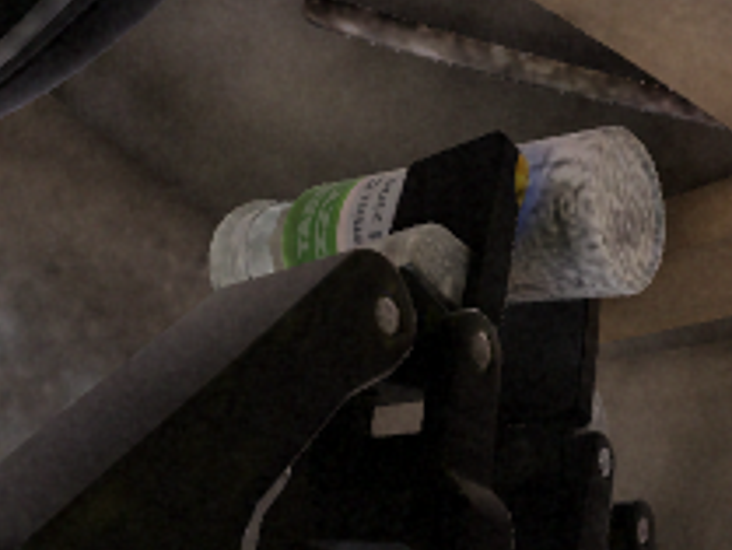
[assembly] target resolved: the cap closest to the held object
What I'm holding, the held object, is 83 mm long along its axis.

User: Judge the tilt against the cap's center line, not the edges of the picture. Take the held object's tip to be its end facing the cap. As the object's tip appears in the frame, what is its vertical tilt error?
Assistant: Tip tilted up

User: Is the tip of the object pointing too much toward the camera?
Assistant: Yes
